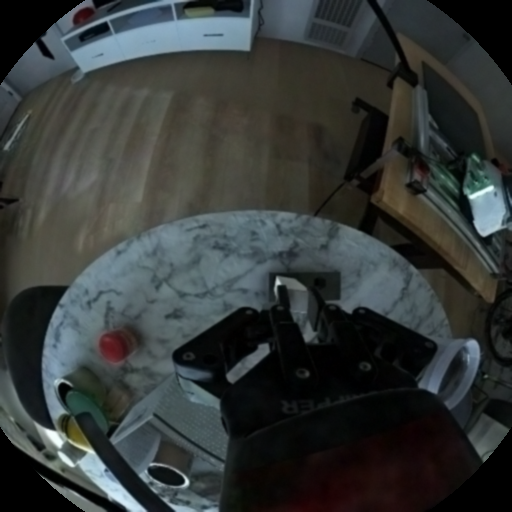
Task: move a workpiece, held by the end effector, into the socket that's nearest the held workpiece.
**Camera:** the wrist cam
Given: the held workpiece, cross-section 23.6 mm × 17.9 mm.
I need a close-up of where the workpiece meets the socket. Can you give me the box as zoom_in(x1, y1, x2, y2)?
zoom_in(240, 230, 340, 330)
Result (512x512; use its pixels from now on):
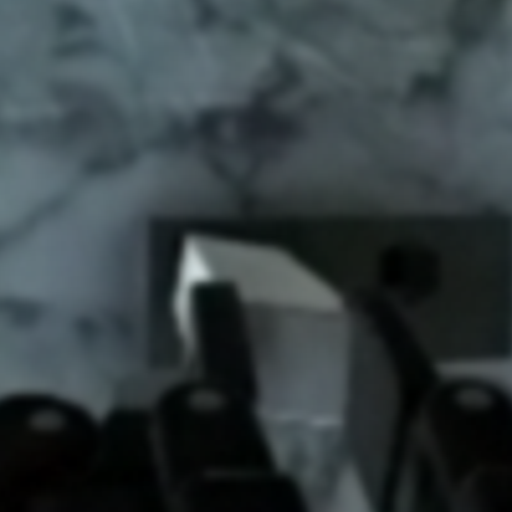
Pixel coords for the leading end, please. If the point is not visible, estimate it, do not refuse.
(228, 278)
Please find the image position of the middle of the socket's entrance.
(223, 275)
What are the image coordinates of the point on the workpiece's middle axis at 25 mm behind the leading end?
(239, 294)
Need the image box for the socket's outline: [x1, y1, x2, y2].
[174, 236, 272, 314]
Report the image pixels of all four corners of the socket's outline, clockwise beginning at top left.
(174, 237), (272, 236), (272, 312), (174, 314)
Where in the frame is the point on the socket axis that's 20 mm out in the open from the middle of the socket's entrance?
(241, 280)
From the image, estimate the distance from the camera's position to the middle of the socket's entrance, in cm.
26.6 cm
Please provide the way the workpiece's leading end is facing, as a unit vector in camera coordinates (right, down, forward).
[0.04, -0.01, 1.00]
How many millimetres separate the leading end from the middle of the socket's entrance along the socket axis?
Hard to tell when looking along the axis: probably 0 to 18 mm. A side view would settle it.
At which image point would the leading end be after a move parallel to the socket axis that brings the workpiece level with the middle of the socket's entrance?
(223, 277)
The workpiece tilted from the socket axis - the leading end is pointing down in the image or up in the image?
up
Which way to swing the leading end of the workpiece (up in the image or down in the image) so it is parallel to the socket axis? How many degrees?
5° down
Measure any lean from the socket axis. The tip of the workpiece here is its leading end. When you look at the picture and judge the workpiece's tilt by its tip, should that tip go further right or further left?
The tip should go further left.
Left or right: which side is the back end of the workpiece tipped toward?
Left
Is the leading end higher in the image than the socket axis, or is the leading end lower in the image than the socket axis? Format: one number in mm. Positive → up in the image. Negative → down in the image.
0
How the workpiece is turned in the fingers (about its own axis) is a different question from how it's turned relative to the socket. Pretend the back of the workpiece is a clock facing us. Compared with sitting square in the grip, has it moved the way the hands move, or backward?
It has moved the way the hands move, 7°.
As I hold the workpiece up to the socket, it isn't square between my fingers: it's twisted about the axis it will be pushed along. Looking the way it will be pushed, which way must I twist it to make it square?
Counterclockwise
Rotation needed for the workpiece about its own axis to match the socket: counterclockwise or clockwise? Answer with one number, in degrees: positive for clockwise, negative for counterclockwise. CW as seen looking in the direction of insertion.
-9
